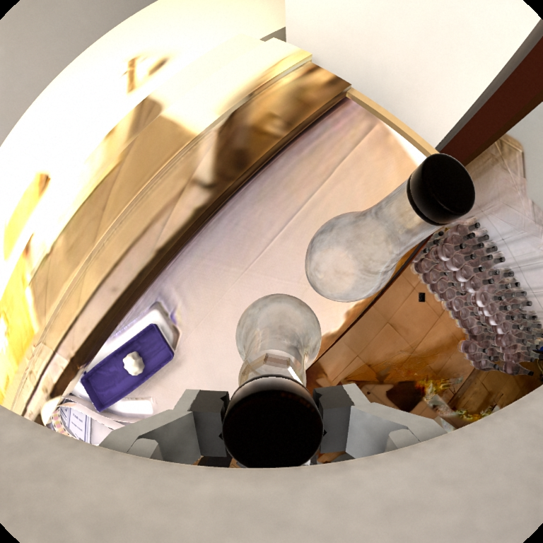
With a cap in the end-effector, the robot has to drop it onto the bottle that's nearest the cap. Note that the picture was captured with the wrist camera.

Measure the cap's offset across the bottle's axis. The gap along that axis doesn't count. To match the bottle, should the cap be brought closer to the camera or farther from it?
Closer

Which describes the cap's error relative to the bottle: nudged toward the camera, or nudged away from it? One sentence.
It's nudged away from the camera.

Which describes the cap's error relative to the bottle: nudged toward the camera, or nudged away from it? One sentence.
It's nudged away from the camera.

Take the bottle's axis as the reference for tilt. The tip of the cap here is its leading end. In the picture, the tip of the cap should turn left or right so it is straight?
right

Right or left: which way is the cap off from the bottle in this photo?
It's off to the right.

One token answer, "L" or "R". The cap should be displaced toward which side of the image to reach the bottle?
L
